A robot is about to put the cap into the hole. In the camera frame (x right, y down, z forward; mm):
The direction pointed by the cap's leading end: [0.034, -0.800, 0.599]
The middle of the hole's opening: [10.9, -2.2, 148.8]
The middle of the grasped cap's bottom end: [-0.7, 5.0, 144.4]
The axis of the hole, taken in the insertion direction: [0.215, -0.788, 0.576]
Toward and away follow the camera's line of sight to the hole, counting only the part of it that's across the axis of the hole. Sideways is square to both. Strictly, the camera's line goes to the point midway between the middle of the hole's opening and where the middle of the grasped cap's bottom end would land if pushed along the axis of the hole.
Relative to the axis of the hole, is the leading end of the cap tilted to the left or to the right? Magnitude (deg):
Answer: 10° left
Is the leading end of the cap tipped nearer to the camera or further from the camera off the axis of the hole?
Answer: Further
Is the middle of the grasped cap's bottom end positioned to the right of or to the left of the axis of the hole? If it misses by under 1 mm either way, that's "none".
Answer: Left
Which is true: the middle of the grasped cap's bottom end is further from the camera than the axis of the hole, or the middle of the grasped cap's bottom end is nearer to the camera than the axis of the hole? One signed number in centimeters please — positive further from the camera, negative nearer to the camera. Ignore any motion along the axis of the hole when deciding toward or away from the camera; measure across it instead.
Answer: 0.17
